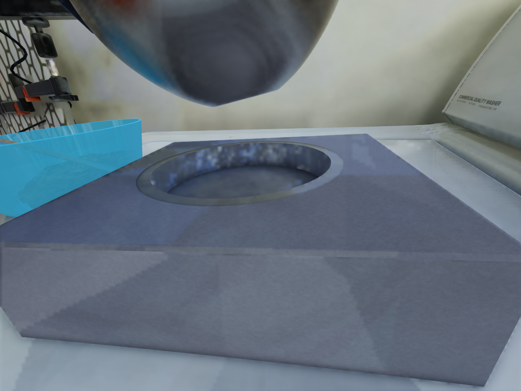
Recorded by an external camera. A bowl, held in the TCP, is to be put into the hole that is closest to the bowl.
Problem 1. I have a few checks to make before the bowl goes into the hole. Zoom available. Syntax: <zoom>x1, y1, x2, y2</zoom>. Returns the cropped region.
<zoom>50, 0, 360, 310</zoom>
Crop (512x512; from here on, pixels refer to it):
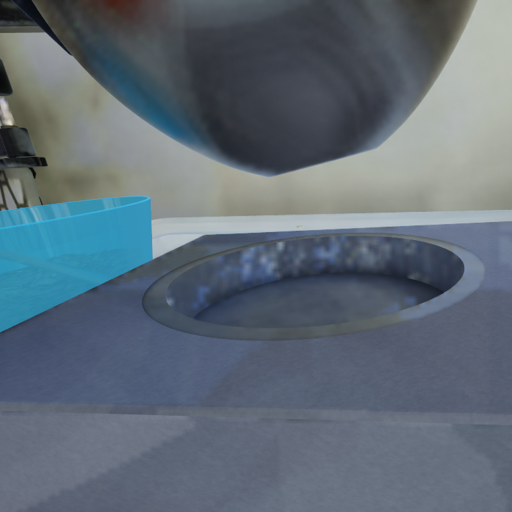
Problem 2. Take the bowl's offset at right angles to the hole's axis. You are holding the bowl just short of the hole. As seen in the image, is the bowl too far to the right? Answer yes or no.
Yes
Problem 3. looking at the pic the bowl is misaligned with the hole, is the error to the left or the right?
to the right
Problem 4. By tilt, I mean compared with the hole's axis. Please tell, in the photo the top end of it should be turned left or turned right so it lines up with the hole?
right
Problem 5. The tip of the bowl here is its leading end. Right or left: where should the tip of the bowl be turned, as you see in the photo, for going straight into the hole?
left
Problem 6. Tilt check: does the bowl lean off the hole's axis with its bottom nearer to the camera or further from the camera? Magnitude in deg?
nearer, 3 deg
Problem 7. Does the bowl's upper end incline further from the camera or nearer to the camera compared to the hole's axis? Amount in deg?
further, 3 deg
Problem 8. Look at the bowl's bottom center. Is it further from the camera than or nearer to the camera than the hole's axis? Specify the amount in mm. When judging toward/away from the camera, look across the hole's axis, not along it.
further, 26.9 mm
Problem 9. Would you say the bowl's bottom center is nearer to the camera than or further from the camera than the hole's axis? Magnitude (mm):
further, 26.9 mm
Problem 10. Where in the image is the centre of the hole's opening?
(316, 267)
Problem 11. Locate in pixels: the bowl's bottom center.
(321, 164)
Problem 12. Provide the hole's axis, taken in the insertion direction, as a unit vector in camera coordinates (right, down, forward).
[0.07, 0.91, 0.41]
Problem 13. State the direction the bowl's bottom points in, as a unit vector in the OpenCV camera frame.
[0.23, 0.90, 0.37]
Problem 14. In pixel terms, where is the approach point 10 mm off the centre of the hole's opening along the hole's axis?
(313, 232)
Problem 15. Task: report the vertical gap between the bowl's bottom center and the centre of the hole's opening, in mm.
25.9 mm
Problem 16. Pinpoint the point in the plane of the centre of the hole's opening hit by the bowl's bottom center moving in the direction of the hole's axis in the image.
(328, 244)
